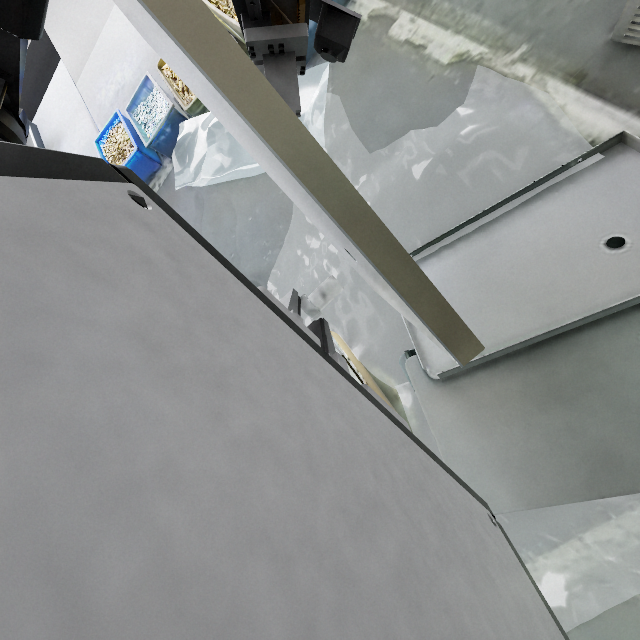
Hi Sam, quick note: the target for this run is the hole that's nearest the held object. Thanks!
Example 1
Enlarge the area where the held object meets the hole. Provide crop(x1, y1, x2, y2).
crop(280, 220, 400, 340)
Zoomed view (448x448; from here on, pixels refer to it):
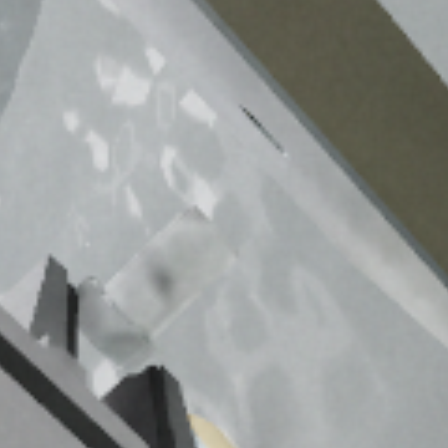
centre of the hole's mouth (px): [265, 132]
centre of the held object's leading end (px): [217, 228]
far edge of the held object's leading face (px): [216, 228]
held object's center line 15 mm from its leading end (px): [145, 296]
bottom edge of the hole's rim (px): [291, 160]
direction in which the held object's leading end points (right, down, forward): [0.72, -0.68, -0.12]
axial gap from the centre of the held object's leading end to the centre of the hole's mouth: 15.0 mm
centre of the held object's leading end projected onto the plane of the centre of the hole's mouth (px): [291, 157]
